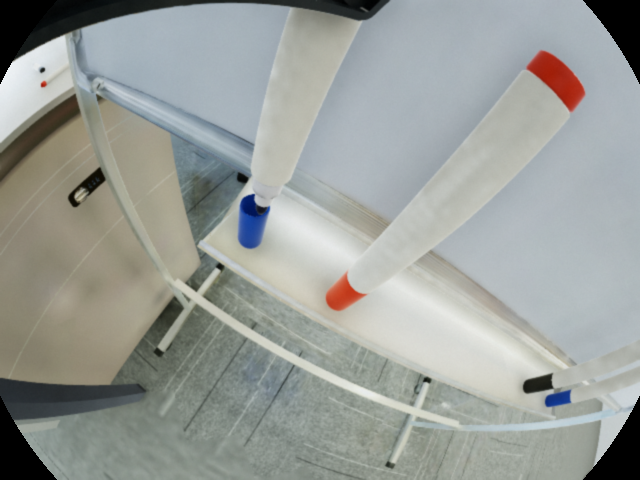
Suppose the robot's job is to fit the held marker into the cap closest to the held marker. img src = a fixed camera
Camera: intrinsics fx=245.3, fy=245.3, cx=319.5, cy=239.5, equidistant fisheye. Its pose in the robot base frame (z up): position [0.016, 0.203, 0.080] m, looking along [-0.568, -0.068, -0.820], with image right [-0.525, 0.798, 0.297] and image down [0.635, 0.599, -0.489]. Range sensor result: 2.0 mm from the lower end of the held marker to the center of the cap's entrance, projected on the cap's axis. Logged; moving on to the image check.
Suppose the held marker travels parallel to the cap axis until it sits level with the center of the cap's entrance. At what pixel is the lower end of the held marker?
(259, 216)

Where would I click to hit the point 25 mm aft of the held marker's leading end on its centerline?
(275, 157)

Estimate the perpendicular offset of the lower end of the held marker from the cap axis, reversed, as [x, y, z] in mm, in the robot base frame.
[-2.3, -4.2, 0.0]

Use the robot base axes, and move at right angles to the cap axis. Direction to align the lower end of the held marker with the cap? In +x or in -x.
-x

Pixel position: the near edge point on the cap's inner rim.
(253, 216)

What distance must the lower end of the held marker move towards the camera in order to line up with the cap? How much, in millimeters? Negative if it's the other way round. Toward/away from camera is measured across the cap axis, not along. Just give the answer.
-4

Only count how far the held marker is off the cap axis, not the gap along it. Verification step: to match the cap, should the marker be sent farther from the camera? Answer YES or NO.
YES

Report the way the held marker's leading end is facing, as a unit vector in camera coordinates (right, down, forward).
[-0.34, 0.45, 0.83]

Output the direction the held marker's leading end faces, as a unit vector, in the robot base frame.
[-0.01, -0.06, -1.00]

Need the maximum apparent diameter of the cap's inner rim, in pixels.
26

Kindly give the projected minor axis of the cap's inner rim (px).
21

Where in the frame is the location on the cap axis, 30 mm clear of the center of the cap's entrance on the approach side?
(267, 133)

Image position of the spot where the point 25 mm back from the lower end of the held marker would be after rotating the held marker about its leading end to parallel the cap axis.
(271, 154)

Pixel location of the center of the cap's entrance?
(254, 205)

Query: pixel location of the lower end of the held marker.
(260, 213)

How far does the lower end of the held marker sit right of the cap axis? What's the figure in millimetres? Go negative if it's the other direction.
+2

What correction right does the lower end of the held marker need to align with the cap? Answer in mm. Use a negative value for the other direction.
-2

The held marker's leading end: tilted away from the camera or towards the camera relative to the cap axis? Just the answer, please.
Away
